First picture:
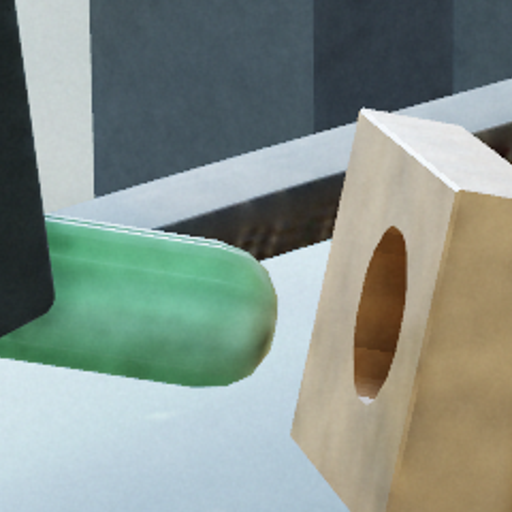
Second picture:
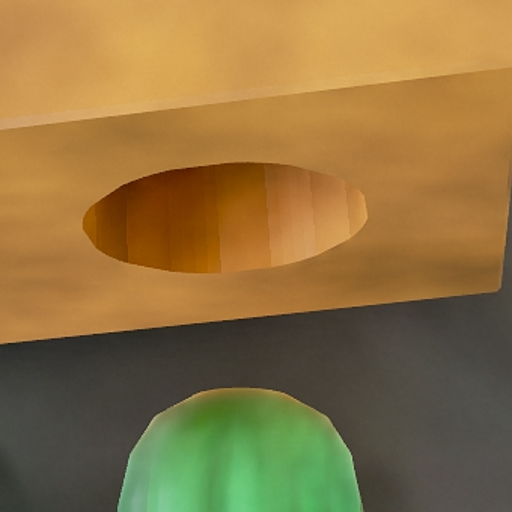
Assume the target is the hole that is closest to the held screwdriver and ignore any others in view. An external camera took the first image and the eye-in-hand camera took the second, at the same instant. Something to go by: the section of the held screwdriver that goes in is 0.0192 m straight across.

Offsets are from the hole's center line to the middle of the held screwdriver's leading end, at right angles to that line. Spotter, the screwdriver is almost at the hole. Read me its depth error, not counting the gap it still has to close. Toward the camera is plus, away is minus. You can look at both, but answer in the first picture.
-0.8 mm
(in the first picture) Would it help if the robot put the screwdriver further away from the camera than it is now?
No
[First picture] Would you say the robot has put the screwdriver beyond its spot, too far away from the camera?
Yes
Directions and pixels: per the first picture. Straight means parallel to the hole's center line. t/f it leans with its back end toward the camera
false
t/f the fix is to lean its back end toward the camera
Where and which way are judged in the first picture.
true
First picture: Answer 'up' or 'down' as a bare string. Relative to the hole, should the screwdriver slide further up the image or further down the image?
up
